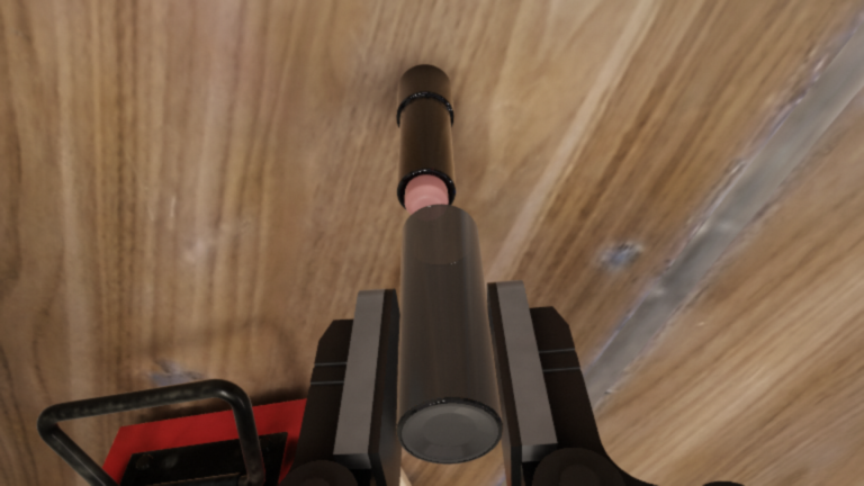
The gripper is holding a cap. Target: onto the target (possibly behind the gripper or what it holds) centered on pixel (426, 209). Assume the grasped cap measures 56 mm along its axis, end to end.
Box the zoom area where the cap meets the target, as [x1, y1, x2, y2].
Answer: [290, 150, 510, 370]
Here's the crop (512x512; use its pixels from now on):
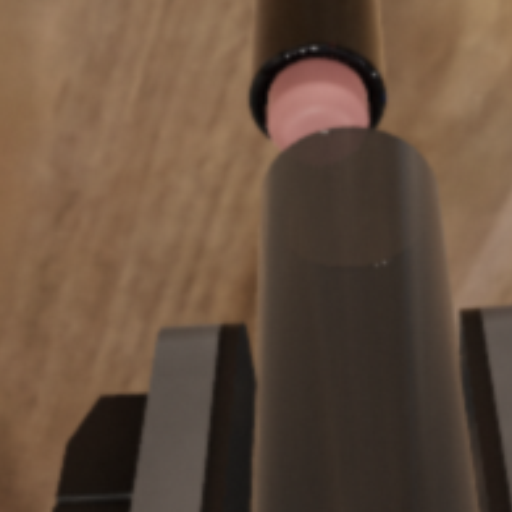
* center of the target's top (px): (318, 139)
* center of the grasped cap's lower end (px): (349, 200)
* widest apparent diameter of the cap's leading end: 179 px
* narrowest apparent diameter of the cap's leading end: 143 px
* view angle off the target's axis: 38 degrees
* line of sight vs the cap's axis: 37 degrees
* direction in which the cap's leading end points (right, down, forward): [-0.02, -0.60, 0.80]
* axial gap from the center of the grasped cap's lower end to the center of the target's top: 14 mm
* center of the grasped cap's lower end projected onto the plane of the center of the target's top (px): (345, 122)
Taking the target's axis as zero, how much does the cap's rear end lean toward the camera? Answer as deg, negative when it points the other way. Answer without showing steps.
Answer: +4
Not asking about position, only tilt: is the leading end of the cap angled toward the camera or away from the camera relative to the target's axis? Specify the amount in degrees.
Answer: away, 4 degrees
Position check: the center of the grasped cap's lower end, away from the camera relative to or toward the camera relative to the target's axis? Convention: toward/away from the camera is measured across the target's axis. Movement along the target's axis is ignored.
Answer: toward
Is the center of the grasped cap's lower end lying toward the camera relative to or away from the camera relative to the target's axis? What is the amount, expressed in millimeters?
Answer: toward, 2 mm
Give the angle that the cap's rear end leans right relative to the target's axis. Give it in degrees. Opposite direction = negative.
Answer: 0
